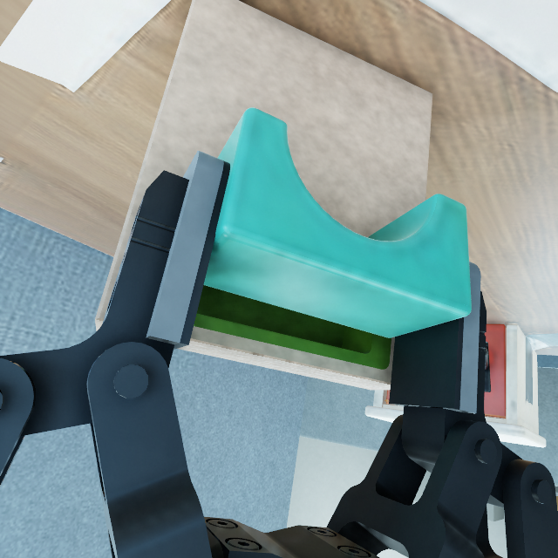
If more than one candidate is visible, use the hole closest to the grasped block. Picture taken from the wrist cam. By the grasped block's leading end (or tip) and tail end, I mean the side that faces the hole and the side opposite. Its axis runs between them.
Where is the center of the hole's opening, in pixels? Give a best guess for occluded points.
[281, 276]
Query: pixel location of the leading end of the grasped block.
[301, 261]
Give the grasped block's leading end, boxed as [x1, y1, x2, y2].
[180, 175, 392, 340]
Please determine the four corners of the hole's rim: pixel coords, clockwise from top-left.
[184, 190], [380, 254], [370, 355], [154, 303]
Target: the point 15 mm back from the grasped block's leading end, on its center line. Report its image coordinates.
[332, 240]
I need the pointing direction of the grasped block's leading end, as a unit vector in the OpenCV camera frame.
[-0.44, 0.30, 0.85]
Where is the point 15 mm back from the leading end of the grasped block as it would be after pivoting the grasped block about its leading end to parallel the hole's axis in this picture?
[327, 244]
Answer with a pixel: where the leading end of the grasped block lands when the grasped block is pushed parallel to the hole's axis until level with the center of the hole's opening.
[293, 267]
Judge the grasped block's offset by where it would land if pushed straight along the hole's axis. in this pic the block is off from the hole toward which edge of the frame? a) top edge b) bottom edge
a
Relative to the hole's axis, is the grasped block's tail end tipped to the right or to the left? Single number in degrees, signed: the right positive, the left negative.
5
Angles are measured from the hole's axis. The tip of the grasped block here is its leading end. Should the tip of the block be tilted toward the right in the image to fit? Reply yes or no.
yes
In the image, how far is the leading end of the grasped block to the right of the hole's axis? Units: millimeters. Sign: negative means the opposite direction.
4
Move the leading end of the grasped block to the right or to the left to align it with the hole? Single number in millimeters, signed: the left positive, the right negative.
4
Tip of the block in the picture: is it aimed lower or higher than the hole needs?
lower
